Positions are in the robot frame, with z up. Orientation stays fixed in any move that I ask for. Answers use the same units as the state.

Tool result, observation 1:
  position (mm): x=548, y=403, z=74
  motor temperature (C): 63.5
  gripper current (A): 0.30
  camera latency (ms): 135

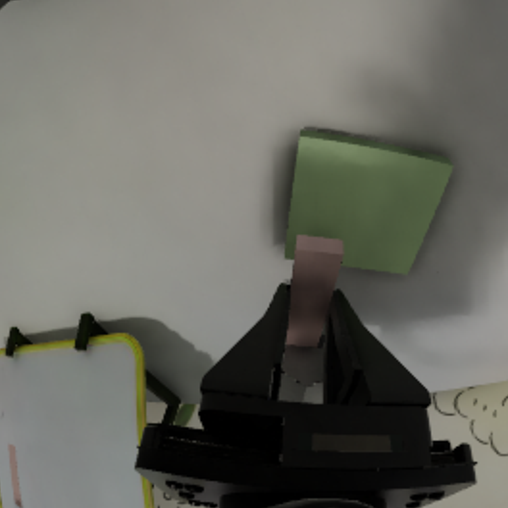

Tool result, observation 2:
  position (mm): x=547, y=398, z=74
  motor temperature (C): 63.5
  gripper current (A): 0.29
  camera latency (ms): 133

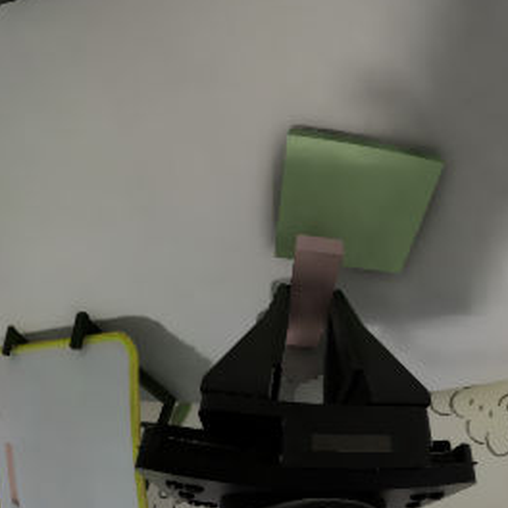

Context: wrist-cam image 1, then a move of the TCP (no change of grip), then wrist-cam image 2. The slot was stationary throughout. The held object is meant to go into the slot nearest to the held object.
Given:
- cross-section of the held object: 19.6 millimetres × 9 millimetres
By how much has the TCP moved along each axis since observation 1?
x=-1, y=-5, z=0
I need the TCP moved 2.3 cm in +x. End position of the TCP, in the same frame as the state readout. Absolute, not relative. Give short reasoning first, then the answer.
Now at x=547, y=398, z=74
Move by x=23, y=0, z=0
x: 547 + 23 = 570
y: 398 + 0 = 398
z: 74 + 0 = 74
=> x=570, y=398, z=74
